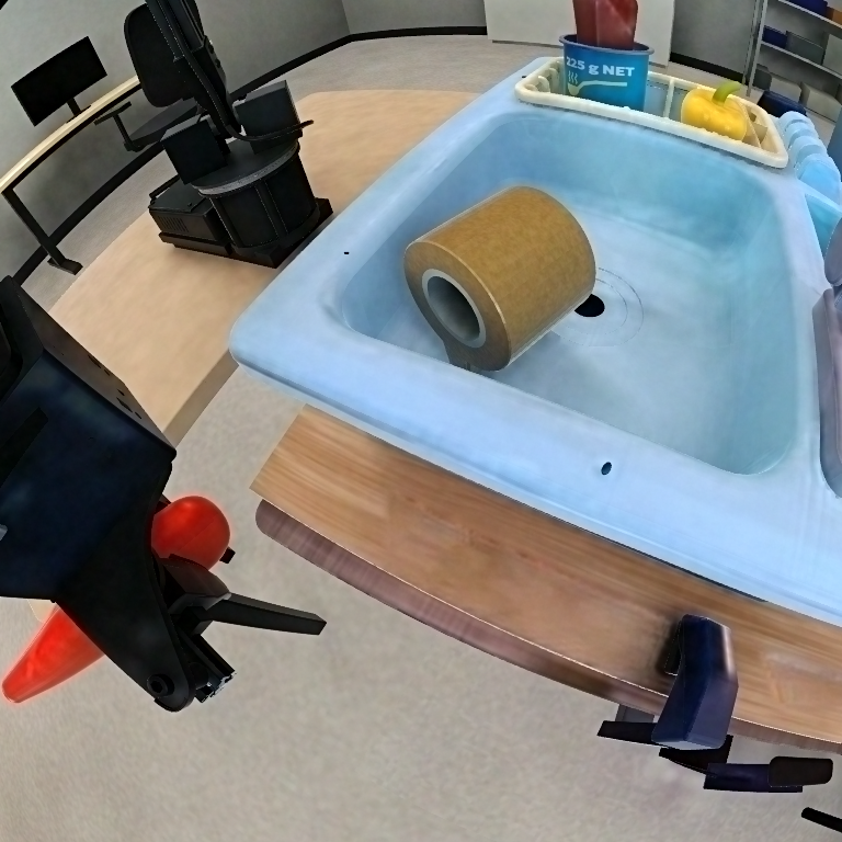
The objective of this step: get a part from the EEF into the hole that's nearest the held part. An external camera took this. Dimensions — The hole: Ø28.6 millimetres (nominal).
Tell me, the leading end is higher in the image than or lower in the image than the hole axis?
Lower

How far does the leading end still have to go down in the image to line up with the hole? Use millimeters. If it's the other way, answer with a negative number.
-6

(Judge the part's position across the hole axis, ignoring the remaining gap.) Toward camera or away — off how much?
11 mm away from the camera.

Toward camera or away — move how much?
11 mm toward the camera.

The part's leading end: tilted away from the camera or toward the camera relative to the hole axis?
Away

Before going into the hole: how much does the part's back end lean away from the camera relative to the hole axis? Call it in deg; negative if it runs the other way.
-25

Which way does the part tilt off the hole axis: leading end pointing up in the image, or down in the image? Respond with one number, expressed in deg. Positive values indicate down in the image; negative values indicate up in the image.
+1

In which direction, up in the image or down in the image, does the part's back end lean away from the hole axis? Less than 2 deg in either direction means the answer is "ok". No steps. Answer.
ok

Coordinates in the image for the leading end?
(220, 511)

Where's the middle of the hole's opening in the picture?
(452, 309)

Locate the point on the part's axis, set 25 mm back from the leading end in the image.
(169, 553)

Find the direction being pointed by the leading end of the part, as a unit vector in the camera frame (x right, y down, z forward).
[0.59, -0.53, 0.61]

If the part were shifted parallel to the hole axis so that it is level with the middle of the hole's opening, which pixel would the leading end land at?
(452, 328)

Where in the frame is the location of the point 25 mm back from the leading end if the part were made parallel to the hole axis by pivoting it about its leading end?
(174, 550)
